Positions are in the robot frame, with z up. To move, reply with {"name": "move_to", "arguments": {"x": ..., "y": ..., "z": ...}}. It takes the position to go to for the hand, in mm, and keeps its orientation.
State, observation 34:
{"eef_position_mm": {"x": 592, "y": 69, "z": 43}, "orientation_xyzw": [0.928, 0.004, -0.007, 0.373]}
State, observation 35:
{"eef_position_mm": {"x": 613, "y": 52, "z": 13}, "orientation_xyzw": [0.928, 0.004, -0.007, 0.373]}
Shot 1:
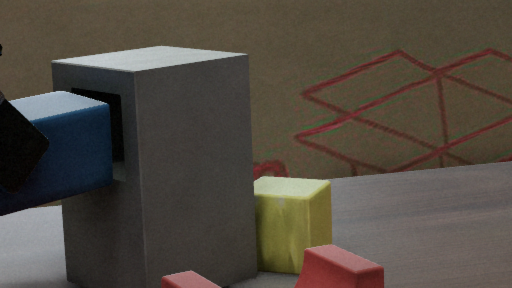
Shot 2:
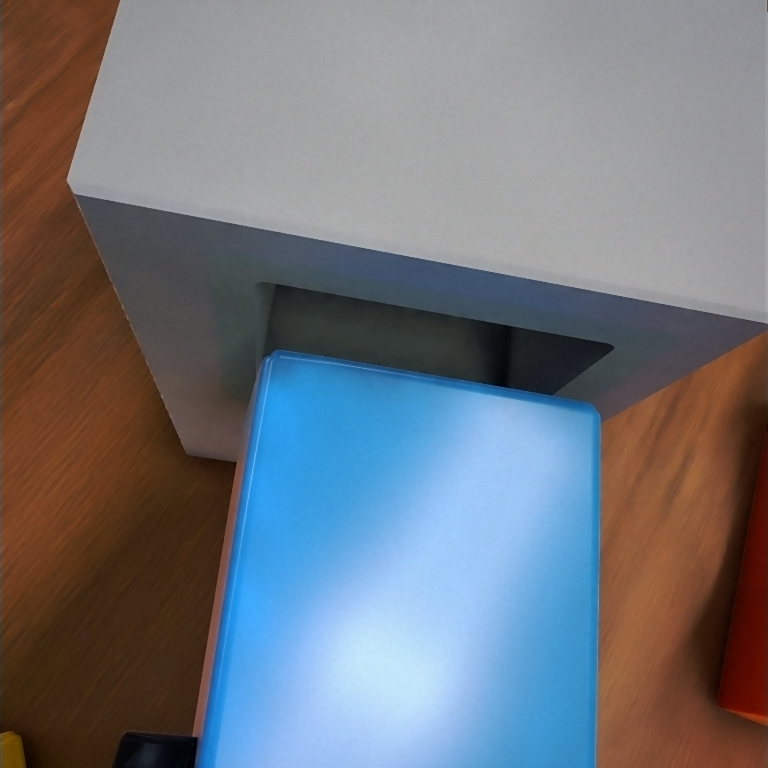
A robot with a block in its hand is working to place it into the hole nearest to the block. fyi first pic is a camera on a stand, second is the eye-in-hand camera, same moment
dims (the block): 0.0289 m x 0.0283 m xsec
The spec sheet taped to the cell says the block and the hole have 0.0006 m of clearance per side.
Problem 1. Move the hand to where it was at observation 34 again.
{"name": "move_to", "arguments": {"x": 592, "y": 69, "z": 43}}
